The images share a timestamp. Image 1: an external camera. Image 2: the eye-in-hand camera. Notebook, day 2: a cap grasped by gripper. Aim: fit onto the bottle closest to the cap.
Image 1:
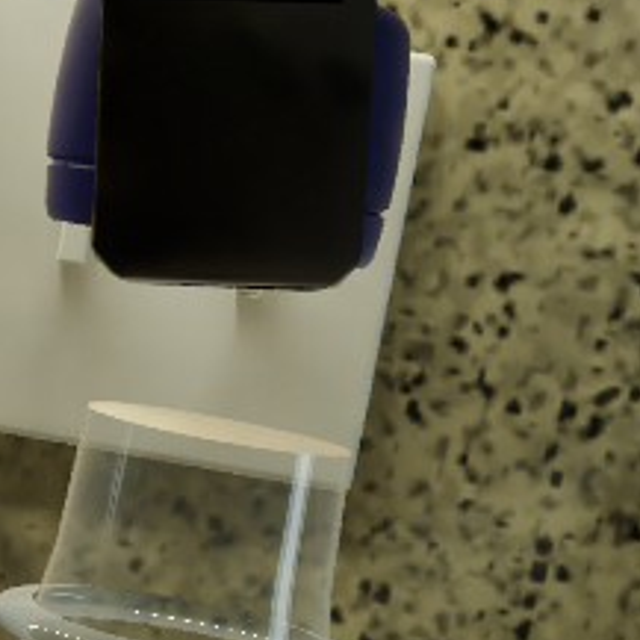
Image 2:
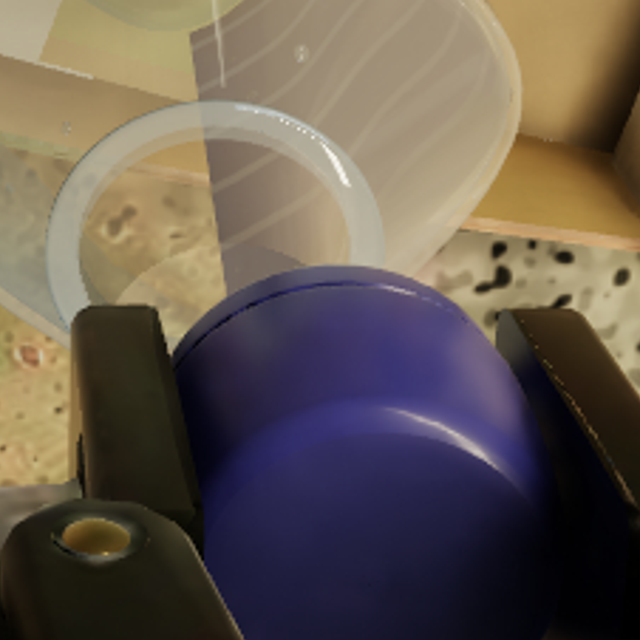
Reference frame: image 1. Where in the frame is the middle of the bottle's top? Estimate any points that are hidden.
(219, 427)
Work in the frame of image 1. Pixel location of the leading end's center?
(207, 244)
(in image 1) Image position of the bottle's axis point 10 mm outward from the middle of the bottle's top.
(241, 312)
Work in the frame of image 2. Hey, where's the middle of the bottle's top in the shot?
(227, 357)
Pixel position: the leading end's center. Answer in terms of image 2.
(327, 416)
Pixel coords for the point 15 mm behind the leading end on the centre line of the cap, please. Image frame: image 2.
(357, 526)
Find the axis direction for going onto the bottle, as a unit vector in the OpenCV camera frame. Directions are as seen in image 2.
[0.04, -0.38, 0.93]
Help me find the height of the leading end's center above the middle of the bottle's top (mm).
15.0
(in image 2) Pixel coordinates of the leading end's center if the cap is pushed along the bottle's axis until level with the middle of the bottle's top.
(307, 320)
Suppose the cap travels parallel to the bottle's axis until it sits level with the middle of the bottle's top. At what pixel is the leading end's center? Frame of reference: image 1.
(175, 412)
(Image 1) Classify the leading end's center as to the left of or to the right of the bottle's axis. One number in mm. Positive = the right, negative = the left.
-4.0
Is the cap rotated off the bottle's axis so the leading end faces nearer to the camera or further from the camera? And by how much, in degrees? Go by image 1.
1° nearer
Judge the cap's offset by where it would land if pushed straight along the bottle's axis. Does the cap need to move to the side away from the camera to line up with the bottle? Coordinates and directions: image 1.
No
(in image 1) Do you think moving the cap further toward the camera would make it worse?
No
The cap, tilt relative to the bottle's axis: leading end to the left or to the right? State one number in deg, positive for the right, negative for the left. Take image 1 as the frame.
1
